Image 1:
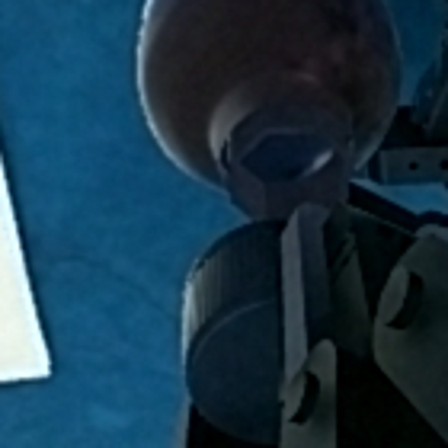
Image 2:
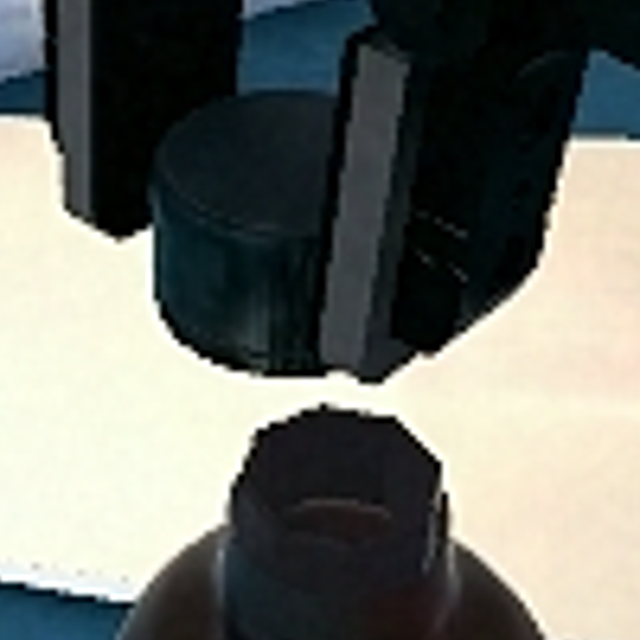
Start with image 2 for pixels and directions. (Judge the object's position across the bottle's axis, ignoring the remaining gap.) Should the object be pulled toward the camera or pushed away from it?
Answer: pulled

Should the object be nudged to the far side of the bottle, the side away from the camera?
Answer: No

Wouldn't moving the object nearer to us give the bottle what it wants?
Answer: Yes

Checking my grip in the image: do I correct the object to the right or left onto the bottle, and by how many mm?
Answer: Right, 7.0 mm
